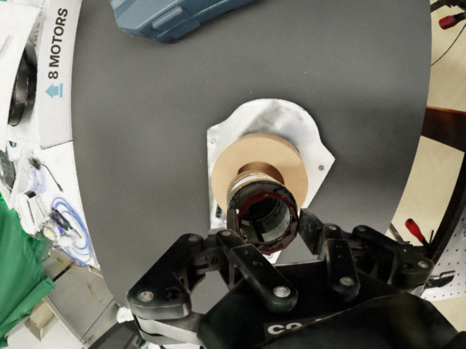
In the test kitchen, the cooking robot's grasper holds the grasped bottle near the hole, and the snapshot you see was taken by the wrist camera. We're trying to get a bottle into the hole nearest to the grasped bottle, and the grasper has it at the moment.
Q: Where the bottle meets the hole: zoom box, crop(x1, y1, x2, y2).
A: crop(160, 120, 350, 310)
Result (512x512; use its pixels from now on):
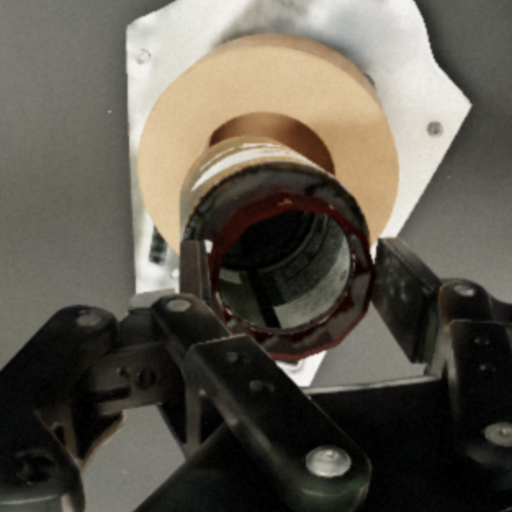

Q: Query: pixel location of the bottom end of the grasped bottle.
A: (247, 201)

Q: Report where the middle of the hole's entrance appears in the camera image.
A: (265, 179)

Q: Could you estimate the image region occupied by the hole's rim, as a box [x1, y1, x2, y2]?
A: [196, 111, 335, 241]

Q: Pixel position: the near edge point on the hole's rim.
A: (285, 114)

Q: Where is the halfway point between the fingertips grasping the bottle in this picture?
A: (289, 267)

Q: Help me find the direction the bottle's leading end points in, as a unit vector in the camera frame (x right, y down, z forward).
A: [-0.03, -0.12, 0.99]

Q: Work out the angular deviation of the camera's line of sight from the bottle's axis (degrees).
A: 14

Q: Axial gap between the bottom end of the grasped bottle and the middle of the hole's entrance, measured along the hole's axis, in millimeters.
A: 11.4 mm

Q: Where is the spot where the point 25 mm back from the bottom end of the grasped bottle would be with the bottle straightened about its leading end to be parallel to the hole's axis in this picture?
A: (239, 225)

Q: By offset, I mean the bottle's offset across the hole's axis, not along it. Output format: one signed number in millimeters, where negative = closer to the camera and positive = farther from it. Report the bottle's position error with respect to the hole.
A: 8.6

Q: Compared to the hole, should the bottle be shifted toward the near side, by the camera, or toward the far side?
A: Toward the near side, 8.6 mm.

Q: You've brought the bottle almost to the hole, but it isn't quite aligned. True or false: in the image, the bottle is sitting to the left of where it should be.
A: True

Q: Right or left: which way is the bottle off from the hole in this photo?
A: It's off to the left.

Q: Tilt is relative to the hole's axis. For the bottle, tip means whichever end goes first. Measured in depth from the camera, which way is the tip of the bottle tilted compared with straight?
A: Away from the camera

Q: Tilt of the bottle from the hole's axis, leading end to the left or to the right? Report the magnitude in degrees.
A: 11 degrees left

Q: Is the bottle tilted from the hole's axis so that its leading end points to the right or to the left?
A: Left
